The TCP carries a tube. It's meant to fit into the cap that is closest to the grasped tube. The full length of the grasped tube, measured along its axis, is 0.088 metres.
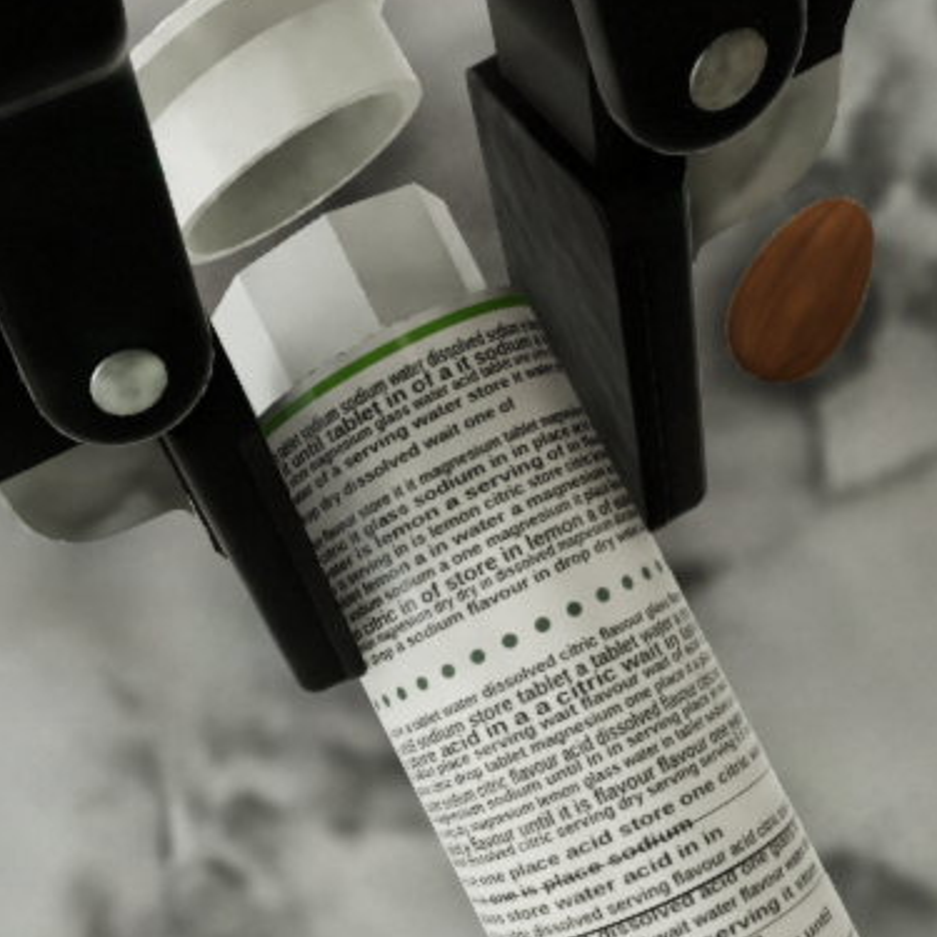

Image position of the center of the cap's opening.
(295, 177)
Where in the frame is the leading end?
(325, 259)
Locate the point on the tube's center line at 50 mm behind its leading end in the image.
(572, 746)
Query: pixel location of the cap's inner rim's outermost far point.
(310, 204)
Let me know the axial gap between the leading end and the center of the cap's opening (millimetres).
10.0 mm
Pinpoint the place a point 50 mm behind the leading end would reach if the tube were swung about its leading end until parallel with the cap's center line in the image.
(606, 720)
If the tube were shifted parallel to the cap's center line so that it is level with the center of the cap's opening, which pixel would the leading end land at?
(268, 166)
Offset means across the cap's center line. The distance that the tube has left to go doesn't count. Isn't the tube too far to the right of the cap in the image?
No
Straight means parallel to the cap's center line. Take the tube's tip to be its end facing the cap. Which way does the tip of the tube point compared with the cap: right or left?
Right
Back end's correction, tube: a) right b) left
a
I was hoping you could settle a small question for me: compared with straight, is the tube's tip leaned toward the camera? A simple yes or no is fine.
No
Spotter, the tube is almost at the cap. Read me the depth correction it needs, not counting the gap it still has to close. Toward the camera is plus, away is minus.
-8.8 mm
